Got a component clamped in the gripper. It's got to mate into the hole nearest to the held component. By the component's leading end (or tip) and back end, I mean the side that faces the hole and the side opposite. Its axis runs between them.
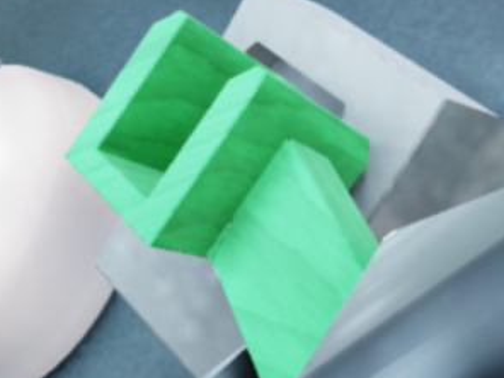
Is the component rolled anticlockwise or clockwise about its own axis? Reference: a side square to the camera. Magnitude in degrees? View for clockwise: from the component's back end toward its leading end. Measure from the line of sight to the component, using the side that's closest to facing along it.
13 deg clockwise
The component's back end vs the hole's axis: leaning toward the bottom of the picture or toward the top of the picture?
Up
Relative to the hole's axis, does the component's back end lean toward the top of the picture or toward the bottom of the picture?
Up
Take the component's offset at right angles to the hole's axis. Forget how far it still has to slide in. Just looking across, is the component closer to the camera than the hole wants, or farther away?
closer
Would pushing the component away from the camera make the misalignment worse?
No
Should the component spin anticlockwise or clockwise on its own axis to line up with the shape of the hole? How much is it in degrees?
1 deg clockwise
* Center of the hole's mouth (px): x=257, y=142
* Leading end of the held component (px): x=291, y=176
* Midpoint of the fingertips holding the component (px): x=332, y=297
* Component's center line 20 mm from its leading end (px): x=233, y=150
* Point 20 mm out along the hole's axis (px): x=195, y=134
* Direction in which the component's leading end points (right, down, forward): [0.48, 0.31, 0.82]
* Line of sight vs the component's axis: 31 deg
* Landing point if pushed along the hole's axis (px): x=303, y=177
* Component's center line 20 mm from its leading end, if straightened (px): x=228, y=172
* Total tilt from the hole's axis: 11 deg
